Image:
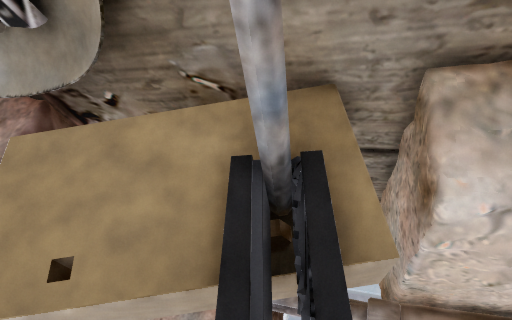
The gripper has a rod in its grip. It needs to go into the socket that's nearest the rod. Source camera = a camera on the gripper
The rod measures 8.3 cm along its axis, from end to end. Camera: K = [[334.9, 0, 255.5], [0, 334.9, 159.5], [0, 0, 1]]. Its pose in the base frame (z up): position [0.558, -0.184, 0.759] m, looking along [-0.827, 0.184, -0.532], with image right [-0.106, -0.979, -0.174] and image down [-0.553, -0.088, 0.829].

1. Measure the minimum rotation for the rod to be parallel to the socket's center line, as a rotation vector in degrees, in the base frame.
[0, -1, -1]
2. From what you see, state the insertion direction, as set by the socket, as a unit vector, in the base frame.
[-1.00, 0.00, 0.00]
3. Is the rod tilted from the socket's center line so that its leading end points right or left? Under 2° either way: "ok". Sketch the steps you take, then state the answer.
Leading end at (281, 206)
50 mm back along its center line: (269, 111)
If it were straight, that would be at (272, 113)
The difference has a component of 2.8 px left
At about 4.23 px/mm, that's 2.8 / 4.23 = 0.7 mm
Its tail end leans asin(0.7 / 50) = 1° that way, so its leading end points right
Answer: ok
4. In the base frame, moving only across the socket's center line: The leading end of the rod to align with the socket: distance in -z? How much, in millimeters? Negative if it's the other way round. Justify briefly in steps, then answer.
Move right ≈ -3.6 mm, along [0.00, -0.97, -0.25]
Move away from the camera ≈ -8.9 mm, along [0.00, 0.25, -0.97]
z: -3.6 × -0.25 + -8.9 × -0.97 = 9.5 mm
Answer: -9.5
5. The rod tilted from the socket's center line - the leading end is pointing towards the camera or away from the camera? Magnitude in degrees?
Towards, 1°
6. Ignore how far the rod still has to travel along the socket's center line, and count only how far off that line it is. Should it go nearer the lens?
Yes
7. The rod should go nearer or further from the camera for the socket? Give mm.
Nearer, 8.9 mm.
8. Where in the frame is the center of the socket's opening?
(275, 235)
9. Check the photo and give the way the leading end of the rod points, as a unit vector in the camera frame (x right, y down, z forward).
[0.12, 0.56, 0.82]
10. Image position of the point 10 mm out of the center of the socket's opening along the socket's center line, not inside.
(273, 224)
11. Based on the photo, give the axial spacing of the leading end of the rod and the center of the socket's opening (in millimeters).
4.5 mm
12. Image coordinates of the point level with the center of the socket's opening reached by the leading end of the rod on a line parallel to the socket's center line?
(281, 211)
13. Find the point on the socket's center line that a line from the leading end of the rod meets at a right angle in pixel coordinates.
(274, 230)
